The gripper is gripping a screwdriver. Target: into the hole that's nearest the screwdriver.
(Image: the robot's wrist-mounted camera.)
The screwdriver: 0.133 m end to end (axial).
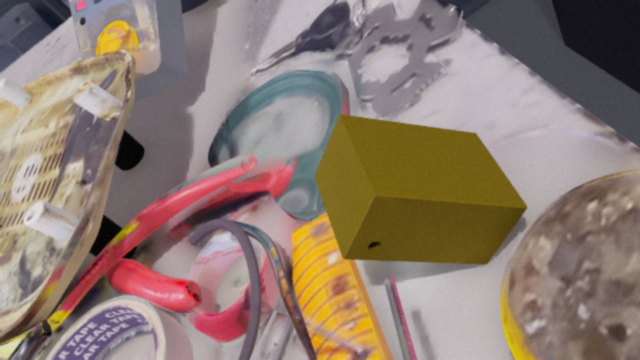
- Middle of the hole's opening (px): [374, 245]
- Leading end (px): [388, 280]
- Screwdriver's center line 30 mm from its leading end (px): [407, 340]
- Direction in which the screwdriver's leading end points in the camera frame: [-0.09, -0.47, 0.88]
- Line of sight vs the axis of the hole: 52°
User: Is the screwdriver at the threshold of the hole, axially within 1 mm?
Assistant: No
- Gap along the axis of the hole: 22.6 mm
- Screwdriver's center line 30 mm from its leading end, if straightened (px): [419, 354]
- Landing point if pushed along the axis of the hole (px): [369, 233]
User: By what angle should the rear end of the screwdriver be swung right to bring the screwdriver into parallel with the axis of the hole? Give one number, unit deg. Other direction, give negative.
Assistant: 3
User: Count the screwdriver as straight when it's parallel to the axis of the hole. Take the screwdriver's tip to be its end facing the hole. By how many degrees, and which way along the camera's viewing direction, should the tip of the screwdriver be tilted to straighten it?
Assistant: 16° toward the camera
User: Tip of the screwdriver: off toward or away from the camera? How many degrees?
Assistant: Away, 16°
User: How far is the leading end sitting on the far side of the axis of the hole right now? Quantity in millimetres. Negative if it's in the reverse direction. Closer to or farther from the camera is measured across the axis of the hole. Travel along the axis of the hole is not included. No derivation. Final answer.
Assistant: -8.1
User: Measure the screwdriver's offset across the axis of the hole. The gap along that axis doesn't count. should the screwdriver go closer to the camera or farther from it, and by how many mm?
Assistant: farther from the camera, 8.1 mm
